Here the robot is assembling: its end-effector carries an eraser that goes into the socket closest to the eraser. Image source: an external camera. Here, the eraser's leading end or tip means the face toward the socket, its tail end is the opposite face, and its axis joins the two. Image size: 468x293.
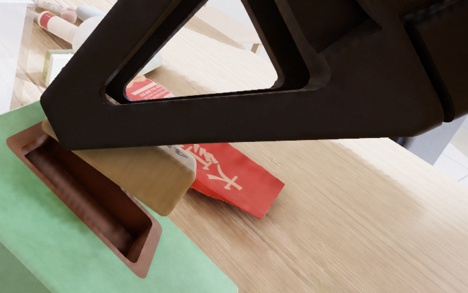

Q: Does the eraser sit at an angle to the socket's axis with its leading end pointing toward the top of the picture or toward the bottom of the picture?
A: down
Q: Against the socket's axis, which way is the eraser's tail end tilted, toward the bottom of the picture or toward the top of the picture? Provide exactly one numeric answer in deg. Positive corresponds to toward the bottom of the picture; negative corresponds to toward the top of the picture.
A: -10
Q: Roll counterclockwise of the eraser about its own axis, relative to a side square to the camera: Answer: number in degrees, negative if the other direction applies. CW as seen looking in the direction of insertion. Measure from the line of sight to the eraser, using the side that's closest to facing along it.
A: -3
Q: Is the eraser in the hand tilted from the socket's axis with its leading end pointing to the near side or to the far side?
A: near side
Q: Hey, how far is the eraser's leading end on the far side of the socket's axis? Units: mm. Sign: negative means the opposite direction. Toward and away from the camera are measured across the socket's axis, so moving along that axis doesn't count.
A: 3
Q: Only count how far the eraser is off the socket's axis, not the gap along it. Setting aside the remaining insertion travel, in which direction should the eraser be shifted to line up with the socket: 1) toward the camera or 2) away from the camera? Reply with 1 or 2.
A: 1
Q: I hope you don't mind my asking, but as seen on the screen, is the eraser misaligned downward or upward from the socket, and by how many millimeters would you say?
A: Upward, 1 mm
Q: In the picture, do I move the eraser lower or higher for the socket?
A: Move it lower in the picture.
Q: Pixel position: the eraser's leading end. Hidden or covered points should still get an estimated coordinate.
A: (110, 165)
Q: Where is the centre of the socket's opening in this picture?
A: (92, 189)
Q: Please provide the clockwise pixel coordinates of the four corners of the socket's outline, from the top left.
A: (17, 149), (58, 126), (153, 221), (135, 266)
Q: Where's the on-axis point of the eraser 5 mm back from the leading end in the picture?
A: (120, 150)
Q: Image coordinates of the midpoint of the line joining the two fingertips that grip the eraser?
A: (67, 120)
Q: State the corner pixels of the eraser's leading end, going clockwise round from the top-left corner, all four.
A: (36, 127), (66, 120), (171, 196), (165, 221)
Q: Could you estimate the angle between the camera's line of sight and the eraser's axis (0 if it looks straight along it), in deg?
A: 75
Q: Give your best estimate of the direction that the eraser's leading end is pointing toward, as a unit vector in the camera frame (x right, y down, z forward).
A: [-0.58, 0.81, 0.08]
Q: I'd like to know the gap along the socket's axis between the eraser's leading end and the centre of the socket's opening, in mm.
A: 7
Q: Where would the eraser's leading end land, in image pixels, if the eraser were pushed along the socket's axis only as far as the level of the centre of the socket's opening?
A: (92, 182)
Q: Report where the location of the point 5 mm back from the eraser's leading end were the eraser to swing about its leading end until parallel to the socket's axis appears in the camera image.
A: (122, 153)
